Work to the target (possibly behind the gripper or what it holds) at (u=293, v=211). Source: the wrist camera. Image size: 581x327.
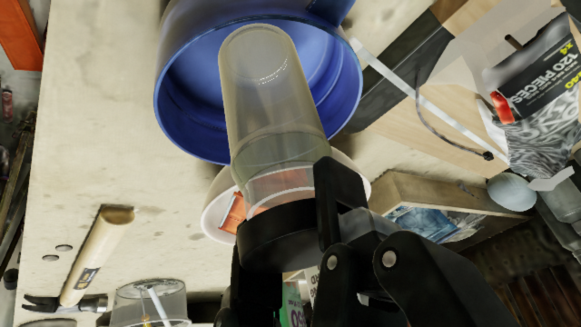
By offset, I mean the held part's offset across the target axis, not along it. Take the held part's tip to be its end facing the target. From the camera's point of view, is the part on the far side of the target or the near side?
The near side
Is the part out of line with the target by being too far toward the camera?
Yes
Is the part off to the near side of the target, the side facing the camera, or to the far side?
near
